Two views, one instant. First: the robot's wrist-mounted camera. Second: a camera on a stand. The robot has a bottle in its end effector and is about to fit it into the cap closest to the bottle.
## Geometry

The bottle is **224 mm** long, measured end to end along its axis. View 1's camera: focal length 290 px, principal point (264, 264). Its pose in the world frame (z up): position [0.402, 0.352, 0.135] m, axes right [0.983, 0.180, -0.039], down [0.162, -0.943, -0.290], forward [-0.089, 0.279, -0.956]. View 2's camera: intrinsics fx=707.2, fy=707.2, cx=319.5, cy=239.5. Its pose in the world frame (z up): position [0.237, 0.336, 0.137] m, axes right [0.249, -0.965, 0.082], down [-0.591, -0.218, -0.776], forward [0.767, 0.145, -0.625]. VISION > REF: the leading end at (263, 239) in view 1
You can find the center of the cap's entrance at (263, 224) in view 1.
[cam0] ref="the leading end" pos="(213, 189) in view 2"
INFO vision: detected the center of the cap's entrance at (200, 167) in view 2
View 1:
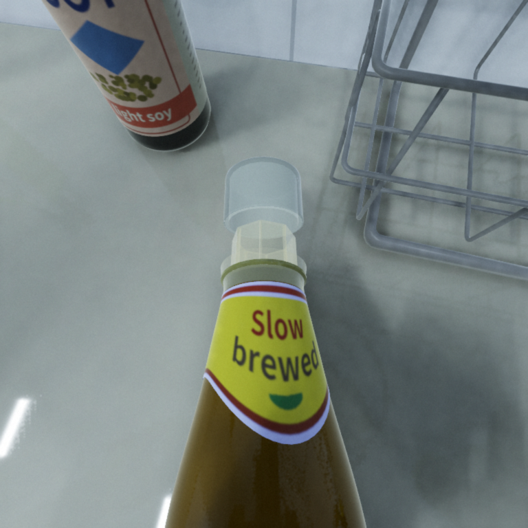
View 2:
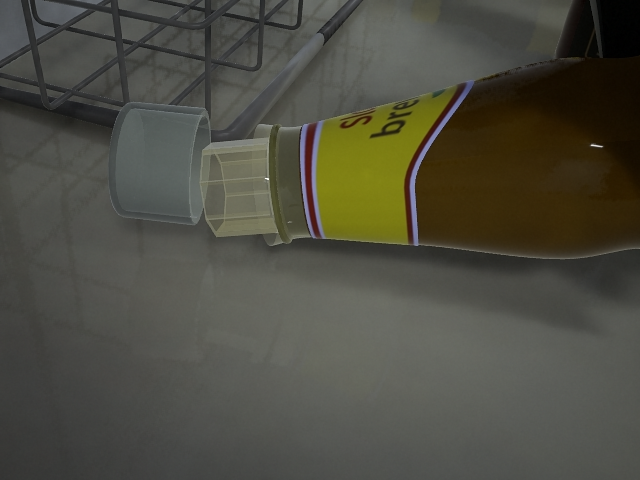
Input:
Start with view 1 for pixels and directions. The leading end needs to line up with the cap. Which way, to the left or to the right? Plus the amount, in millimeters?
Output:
0.0 mm
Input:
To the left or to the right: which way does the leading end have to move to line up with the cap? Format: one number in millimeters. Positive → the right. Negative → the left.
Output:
0.0
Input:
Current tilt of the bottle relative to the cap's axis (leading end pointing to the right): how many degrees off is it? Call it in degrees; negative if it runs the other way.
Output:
0
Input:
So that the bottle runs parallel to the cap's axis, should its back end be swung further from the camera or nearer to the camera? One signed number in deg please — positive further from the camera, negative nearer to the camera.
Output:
13
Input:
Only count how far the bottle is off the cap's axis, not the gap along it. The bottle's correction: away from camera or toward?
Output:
Toward the camera.
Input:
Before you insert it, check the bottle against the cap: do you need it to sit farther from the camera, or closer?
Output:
Closer
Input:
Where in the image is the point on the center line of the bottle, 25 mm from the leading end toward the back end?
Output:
(263, 294)
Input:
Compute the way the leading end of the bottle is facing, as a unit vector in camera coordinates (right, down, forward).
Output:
[-0.01, -0.87, 0.49]
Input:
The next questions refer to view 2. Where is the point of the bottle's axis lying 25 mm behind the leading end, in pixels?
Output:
(302, 182)
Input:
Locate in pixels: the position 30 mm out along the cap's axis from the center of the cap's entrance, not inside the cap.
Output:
(309, 178)
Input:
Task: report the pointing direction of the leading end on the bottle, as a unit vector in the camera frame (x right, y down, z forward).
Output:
[-0.99, 0.07, 0.13]
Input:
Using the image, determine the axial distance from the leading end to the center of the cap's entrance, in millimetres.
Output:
3.6
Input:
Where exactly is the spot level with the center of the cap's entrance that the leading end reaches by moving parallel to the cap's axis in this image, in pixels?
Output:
(200, 188)
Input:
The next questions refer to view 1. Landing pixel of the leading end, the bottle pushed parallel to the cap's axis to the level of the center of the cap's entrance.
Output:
(263, 231)
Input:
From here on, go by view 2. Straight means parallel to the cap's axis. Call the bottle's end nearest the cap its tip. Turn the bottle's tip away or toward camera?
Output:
toward
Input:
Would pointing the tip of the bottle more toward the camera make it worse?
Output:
No
